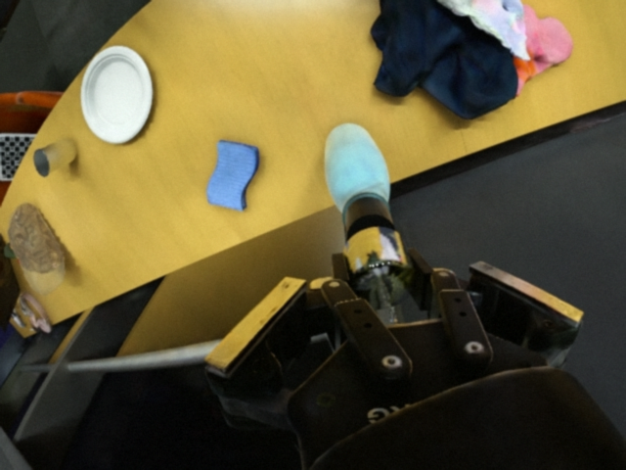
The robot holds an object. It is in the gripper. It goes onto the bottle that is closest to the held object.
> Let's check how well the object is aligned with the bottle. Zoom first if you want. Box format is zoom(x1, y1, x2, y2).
zoom(300, 170, 440, 310)
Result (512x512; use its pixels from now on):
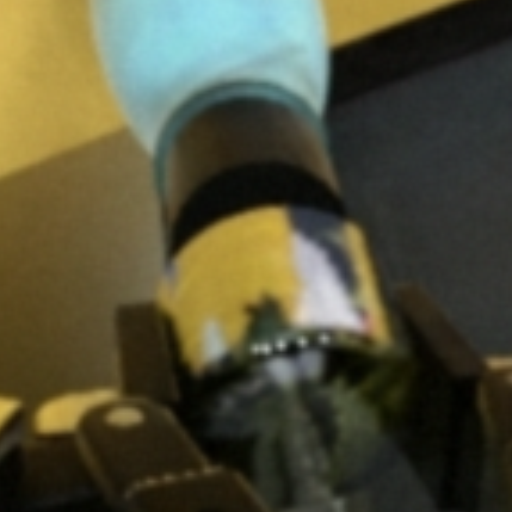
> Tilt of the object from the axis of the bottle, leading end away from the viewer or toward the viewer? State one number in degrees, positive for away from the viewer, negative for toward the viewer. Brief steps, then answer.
If it were straight, the object would be seen about 36° from end-on
It's seen about 42° from end-on
Its rear end leans 42 - 36 = 6° away from the viewer, so its leading end points toward the viewer
Final answer: -6
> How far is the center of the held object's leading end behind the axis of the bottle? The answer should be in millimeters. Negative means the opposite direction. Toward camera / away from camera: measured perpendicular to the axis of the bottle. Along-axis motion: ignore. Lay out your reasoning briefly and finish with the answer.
Leading end at (272, 300), bottle at (261, 242)
Gap along the axis ≈ 21.3 mm
Pushed straight on, it lands at (257, 233)
Its miss has a component of 9.2 px toward the viewer
Scale that way ≈ 4.6 px/mm
Offset = 9.2 / 4.6 = 2.0 mm
Final answer: -2.0
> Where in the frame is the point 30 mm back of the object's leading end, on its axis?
(300, 436)
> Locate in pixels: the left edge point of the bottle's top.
(171, 262)
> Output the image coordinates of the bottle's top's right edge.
(350, 221)
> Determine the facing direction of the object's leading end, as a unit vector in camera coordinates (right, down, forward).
[0.02, -0.61, 0.79]
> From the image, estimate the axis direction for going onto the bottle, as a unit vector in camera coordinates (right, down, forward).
[0.05, -0.52, 0.85]
